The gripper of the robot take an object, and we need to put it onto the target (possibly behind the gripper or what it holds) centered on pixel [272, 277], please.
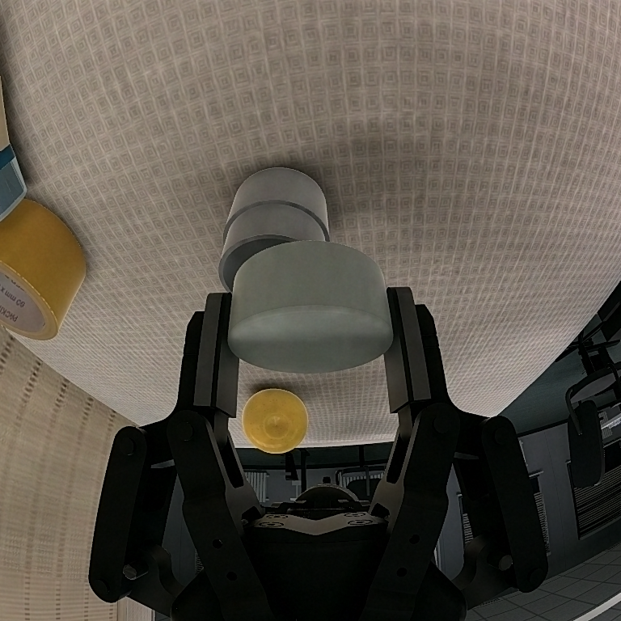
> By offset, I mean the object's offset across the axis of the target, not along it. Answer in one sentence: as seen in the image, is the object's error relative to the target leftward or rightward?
Its error is rightward.

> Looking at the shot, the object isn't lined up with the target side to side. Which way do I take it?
Left

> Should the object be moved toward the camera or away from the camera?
away from the camera

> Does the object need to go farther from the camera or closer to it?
Farther from the camera, by 12.1 mm.

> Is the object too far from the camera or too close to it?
Too close to the camera, by 12.1 mm.

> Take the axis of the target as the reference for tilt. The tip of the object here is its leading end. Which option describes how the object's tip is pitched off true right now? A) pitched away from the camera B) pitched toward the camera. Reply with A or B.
B
